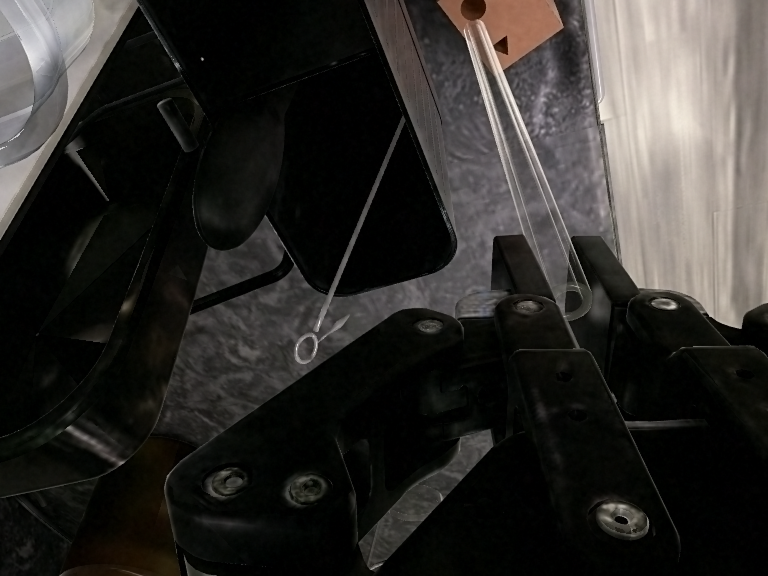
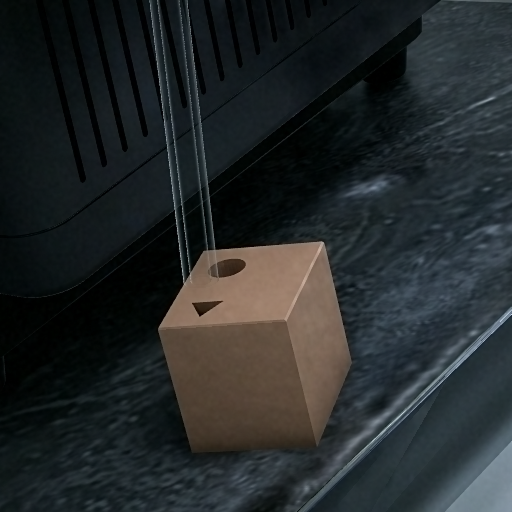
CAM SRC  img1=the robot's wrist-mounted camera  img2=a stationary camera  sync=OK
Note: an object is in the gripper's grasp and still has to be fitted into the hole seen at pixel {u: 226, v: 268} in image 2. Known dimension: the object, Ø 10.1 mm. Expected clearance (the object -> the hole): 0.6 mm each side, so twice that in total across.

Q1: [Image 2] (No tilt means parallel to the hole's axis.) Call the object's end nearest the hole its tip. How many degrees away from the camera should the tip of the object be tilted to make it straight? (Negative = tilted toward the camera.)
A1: 2°

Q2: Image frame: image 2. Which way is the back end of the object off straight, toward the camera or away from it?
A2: Away from the camera, by 2°.

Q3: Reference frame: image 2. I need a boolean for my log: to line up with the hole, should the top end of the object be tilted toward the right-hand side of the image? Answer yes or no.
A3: no

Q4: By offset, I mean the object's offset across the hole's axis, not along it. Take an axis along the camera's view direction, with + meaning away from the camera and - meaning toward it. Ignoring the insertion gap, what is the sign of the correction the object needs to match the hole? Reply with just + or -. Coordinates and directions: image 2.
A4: +

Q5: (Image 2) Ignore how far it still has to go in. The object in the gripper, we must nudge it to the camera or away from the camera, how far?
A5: Away from the camera, 5.9 mm.

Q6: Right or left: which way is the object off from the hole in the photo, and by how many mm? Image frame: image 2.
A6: Left, 8.1 mm

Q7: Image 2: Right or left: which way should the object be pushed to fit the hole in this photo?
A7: It should be pushed to the right.

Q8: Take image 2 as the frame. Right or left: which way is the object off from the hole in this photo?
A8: It's off to the left.
